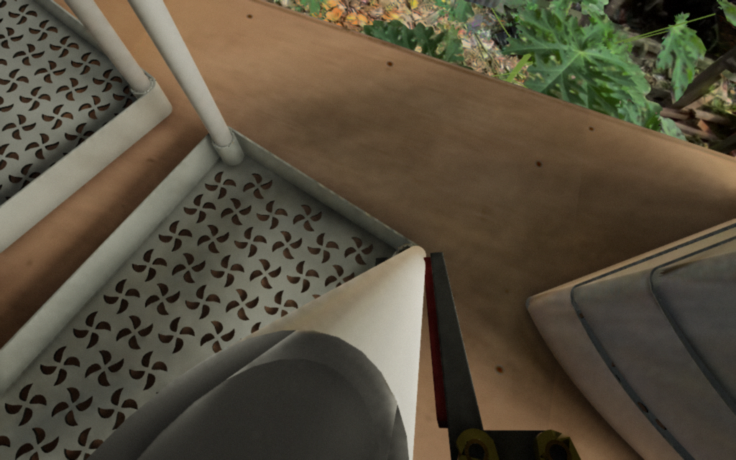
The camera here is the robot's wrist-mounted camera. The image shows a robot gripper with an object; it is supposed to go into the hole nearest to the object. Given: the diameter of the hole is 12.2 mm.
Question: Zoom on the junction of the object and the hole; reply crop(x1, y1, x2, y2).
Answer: crop(360, 180, 460, 280)
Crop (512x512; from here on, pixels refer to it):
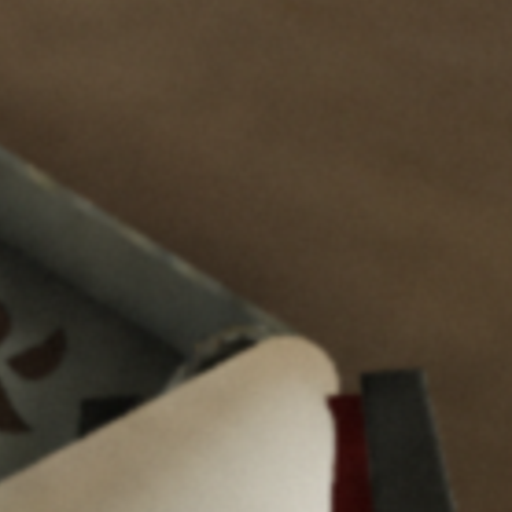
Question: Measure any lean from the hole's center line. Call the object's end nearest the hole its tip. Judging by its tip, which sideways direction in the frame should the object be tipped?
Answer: Left
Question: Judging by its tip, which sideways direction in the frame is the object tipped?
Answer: Right
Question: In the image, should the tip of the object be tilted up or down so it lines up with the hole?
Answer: down
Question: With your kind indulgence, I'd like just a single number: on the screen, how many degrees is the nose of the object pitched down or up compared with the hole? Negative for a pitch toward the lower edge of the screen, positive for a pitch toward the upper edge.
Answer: +15.9°
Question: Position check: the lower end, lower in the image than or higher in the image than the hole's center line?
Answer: lower
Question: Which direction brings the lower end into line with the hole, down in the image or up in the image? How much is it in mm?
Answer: 2.6 mm up
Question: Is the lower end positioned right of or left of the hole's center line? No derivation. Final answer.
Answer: right
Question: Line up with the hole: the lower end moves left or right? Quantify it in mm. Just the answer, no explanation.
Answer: 2.5 mm left
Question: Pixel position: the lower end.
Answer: (286, 386)
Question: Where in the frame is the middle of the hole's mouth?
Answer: (247, 384)
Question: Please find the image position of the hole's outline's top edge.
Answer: (245, 336)
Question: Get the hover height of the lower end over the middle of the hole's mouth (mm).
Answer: 10.4
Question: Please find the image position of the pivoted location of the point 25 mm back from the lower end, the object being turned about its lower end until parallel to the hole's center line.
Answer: (341, 332)
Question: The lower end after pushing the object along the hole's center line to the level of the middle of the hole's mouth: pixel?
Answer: (267, 405)
